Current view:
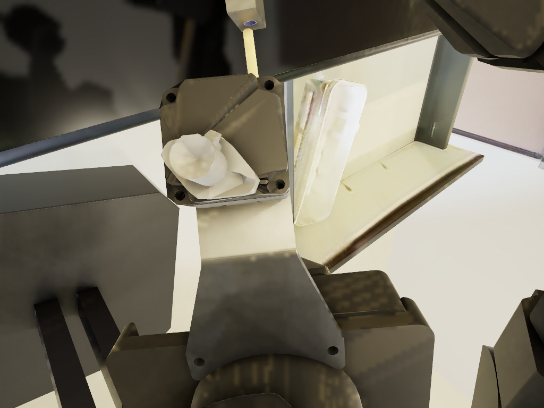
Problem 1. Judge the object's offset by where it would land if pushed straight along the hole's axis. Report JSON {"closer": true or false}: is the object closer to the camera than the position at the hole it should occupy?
{"closer": false}
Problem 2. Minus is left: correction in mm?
2 mm
